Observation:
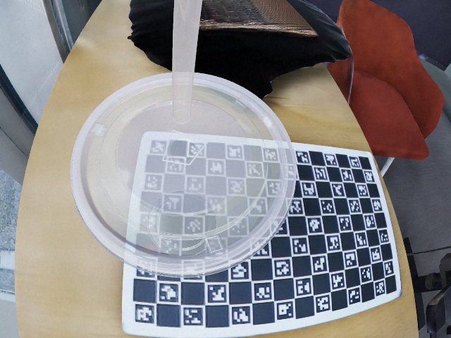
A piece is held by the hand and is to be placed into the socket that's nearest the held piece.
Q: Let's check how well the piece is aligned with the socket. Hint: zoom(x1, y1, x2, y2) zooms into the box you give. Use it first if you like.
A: zoom(50, 0, 260, 210)
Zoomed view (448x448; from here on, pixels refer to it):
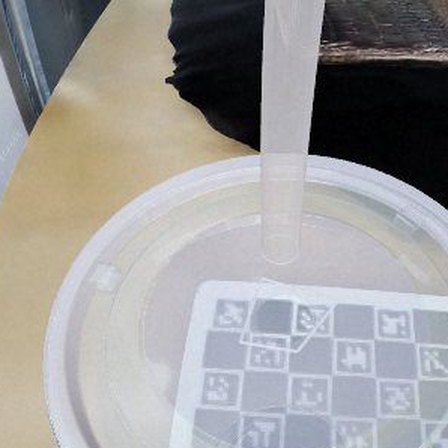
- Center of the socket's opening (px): (286, 310)
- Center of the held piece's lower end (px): (280, 249)
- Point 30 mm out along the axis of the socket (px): (289, 199)
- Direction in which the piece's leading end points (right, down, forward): [-0.17, 0.45, 0.88]
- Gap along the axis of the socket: 22.6 mm
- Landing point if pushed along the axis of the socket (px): (281, 325)
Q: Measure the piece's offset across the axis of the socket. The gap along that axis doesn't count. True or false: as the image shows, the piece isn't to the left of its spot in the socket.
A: False
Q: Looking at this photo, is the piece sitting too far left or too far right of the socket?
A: It's sitting too far left.
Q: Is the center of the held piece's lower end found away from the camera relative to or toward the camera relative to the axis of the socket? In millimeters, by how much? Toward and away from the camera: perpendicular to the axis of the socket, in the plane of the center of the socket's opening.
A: Toward, 3.5 mm
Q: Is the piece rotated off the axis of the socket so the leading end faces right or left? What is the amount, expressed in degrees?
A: Left, 1°
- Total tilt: 1°
